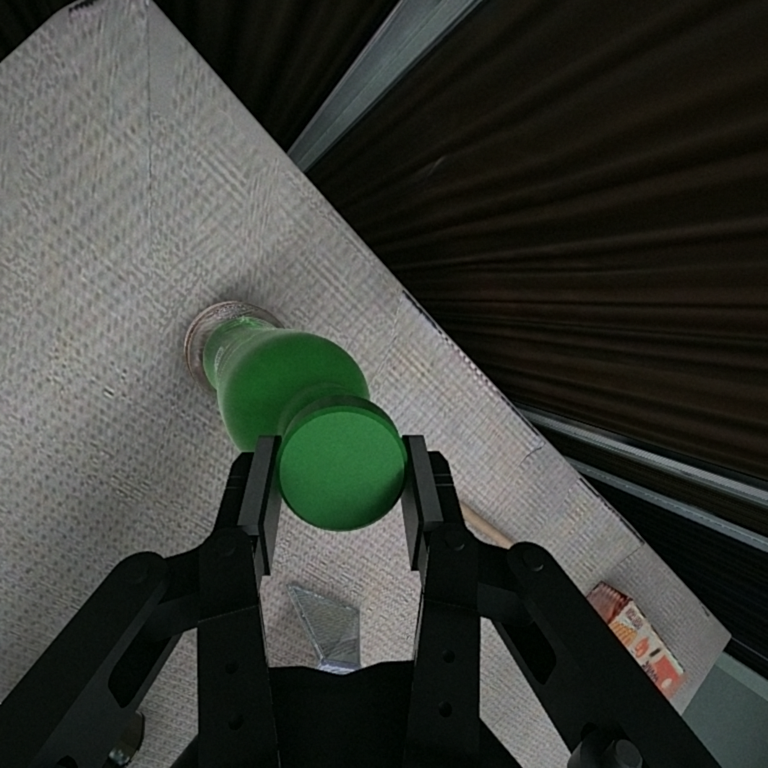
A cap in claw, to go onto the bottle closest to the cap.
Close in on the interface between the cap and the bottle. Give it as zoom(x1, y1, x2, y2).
zoom(230, 350, 410, 530)
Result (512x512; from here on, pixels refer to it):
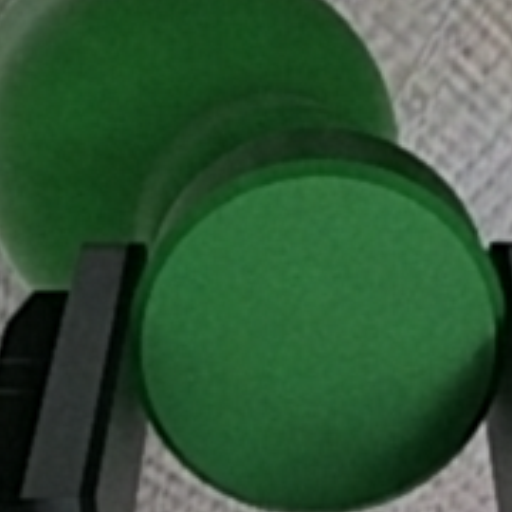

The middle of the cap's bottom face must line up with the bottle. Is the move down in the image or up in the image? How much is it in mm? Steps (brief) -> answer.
Leading end at [319, 292], bottle at [293, 244]
Gap along the axis ≈ 10.1 mm
Pushed straight on, it lands at [293, 267]
Its miss has a component of 23.0 px down in the image
Scale that way ≈ 7.7 px/mm
Offset = 23.0 / 7.7 = 3.0 mm
=> 3.0 mm up

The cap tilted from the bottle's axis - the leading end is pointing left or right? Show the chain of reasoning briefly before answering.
Leading end at [319, 292]
10 mm back along its center line: [320, 322]
If it were straight, that would be at [348, 320]
The difference has a component of 27.1 px left
At about 8.65 px/mm, that's 27.1 / 8.65 = 3.1 mm
Its back end leans asin(3.1 / 10) = 18° that way, so its leading end points right
=> right

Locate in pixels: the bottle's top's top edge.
[291, 113]

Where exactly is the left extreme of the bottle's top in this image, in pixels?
[159, 261]

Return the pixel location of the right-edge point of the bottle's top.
[417, 229]

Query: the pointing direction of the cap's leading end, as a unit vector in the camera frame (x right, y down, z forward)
[-0.09, -0.19, 0.98]

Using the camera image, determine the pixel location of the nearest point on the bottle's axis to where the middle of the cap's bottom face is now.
[319, 268]
